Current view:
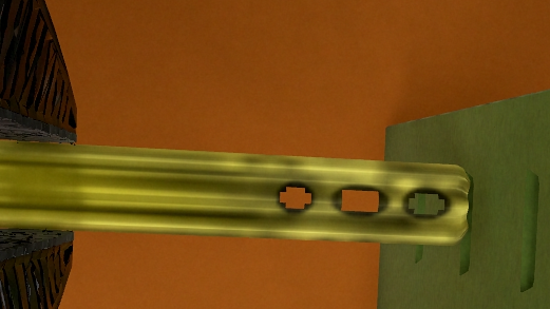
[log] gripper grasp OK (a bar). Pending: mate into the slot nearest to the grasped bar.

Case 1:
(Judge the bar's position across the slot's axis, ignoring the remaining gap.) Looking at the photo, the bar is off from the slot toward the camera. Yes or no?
Yes
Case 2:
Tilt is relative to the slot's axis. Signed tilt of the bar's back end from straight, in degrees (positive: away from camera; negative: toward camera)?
+2°
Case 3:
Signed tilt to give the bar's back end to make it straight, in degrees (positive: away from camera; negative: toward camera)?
-2°
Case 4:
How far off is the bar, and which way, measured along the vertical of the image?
3.1 mm toward the top
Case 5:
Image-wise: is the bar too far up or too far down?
Too far up
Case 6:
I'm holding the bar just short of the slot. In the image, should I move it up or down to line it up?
down
